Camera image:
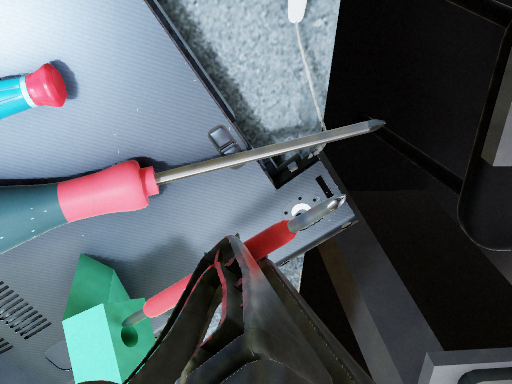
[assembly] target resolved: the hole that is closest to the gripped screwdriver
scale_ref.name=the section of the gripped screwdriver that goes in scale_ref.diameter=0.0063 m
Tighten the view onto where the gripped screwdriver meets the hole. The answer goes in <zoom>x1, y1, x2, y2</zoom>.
<zoom>70, 270, 180, 380</zoom>
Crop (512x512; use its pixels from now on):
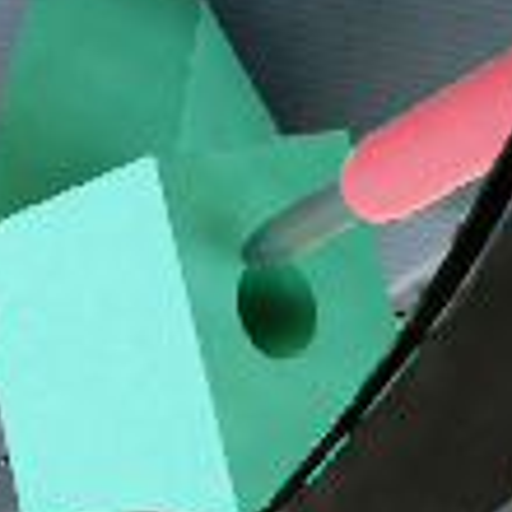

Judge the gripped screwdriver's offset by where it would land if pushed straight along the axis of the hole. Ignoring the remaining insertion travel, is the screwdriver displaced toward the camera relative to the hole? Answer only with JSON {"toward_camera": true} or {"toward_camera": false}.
{"toward_camera": true}

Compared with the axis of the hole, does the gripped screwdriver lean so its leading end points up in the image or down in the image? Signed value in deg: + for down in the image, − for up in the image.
5

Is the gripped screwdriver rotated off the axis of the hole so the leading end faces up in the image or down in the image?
Down

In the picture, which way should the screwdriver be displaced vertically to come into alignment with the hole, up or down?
Down

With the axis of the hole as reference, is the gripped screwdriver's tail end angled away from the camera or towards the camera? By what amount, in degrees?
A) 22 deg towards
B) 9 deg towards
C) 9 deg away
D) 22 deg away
B

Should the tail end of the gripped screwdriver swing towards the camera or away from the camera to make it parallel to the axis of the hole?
Away
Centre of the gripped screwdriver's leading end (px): (249, 255)
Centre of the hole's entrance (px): (277, 307)
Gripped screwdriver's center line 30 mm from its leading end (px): (479, 121)
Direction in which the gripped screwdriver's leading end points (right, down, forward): [-0.69, 0.46, 0.56]
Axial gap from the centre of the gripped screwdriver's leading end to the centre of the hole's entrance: 1 mm
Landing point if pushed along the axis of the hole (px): (239, 259)
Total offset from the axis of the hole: 5 mm
